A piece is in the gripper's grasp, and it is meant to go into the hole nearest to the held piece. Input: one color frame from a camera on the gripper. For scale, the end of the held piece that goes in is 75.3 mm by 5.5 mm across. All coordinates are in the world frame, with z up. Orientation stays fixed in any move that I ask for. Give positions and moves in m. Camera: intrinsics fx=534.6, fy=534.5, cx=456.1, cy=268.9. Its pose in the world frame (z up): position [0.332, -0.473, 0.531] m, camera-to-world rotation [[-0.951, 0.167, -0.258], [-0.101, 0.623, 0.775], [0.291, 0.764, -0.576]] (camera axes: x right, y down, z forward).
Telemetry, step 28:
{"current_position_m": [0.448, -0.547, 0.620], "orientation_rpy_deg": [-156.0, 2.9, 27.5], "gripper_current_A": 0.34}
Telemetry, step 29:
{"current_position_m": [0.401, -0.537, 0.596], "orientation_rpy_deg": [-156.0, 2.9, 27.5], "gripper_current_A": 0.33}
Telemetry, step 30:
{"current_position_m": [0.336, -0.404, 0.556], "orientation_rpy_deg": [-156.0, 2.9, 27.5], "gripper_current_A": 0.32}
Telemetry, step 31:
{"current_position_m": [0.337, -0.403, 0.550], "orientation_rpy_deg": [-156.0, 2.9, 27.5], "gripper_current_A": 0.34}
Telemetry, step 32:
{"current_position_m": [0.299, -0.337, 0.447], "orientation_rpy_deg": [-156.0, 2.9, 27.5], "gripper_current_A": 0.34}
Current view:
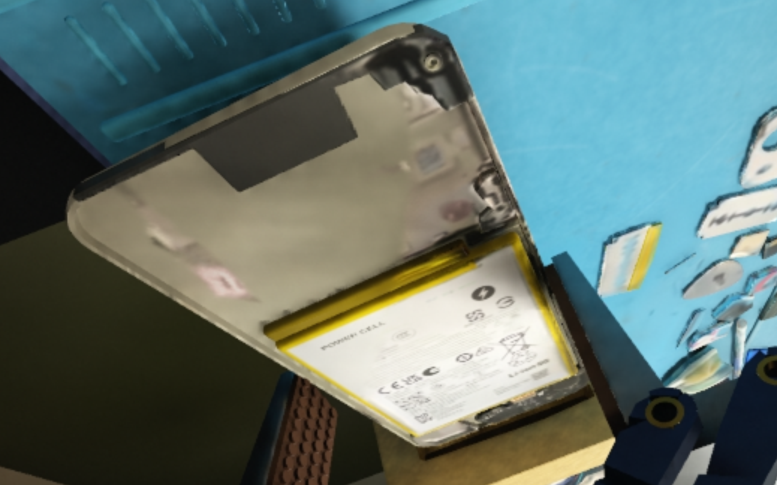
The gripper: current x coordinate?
0.299 m
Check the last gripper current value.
0.34 A
